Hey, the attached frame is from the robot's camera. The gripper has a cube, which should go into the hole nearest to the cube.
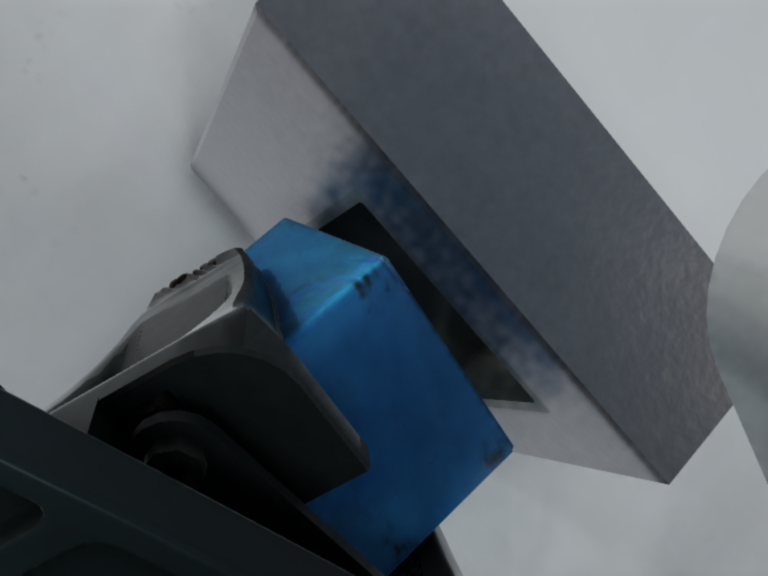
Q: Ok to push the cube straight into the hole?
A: Not yet. Tilt the cube's tail end 3° toward the bottom of the picture and 4° to the near side, pivoting on its leading end. Twist it 19° counterclockwise, as seen from its tail end. Move the cube 7.0 mm to the far side. Then slide it straight in.

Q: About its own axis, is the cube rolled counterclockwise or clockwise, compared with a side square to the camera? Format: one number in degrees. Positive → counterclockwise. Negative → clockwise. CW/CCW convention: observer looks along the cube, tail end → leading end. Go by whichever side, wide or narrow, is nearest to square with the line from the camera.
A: -29

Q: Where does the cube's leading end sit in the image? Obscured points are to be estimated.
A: [394, 325]

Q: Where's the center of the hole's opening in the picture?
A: [405, 313]

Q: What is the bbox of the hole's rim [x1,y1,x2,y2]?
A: [300, 201, 537, 403]

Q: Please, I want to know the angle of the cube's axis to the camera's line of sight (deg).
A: 78°

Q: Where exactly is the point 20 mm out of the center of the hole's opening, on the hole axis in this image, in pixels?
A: [339, 378]

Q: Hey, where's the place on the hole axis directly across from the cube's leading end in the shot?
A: [387, 330]

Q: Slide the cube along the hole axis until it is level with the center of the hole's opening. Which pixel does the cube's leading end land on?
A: [412, 307]
